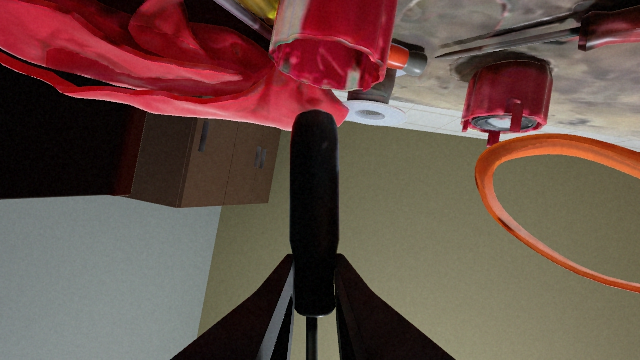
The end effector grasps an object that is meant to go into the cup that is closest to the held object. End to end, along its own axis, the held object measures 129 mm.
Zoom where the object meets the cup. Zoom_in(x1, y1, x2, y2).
zoom_in(150, 0, 460, 310)
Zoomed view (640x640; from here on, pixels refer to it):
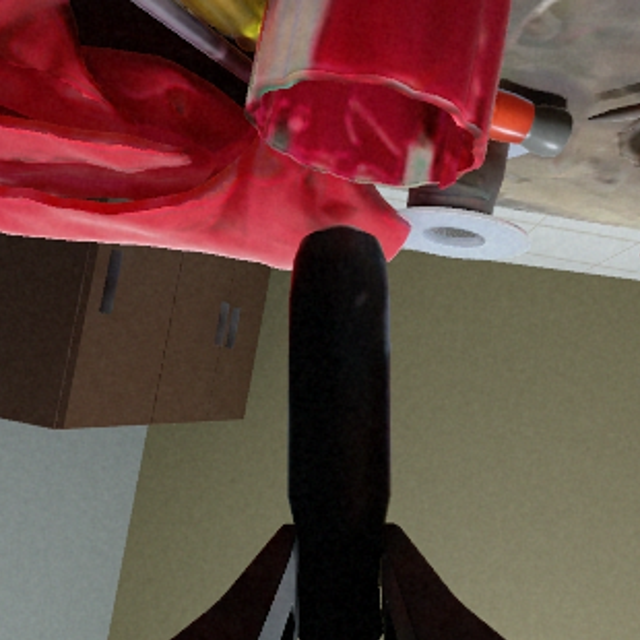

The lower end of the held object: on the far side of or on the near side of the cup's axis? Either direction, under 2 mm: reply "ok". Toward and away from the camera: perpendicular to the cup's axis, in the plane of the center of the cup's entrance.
ok

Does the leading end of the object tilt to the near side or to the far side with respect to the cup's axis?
Far side

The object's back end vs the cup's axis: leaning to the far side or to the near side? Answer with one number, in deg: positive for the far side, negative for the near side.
-6

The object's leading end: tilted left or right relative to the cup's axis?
Left

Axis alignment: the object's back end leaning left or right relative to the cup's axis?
Right

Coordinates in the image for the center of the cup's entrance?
x=365, y=141

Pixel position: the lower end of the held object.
x=340, y=232

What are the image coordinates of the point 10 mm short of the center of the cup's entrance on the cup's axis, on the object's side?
x=357, y=187

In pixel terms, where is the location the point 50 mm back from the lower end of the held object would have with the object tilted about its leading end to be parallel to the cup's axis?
x=297, y=470

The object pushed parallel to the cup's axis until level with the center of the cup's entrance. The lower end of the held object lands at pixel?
x=356, y=138

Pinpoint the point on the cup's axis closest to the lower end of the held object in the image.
x=348, y=234
